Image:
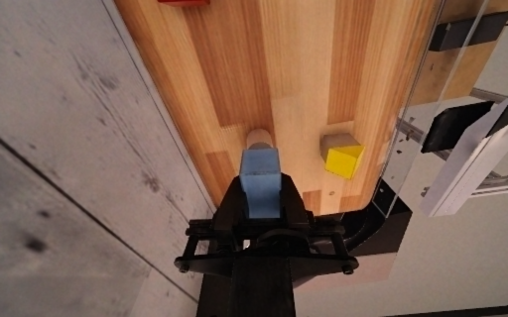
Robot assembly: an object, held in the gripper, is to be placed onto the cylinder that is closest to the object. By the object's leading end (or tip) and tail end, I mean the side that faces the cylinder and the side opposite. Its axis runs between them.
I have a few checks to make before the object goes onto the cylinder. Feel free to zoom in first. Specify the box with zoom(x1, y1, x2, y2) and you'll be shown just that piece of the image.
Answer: zoom(220, 110, 320, 210)
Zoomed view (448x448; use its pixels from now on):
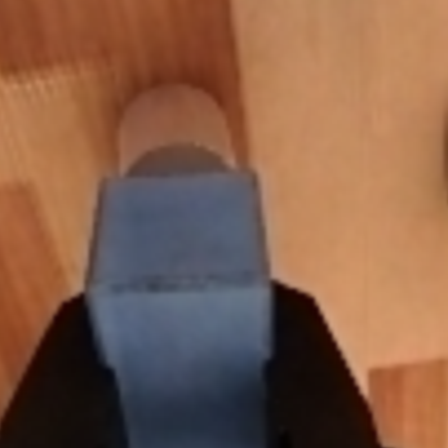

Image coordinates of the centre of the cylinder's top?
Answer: (179, 195)

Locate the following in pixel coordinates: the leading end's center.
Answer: (189, 294)

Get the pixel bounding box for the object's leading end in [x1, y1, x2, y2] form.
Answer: [98, 164, 262, 394]

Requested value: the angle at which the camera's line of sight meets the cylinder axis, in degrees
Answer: 35

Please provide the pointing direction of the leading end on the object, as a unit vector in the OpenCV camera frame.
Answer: [0.04, -0.62, 0.78]

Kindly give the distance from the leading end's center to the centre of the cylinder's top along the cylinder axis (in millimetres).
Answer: 35

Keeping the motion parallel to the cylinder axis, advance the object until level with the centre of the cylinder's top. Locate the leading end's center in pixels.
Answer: (178, 194)

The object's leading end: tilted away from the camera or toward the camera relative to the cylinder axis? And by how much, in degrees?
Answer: 2° toward

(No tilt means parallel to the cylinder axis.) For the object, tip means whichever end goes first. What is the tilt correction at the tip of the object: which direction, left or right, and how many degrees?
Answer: Left, 4°

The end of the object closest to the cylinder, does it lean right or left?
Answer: It leans right.
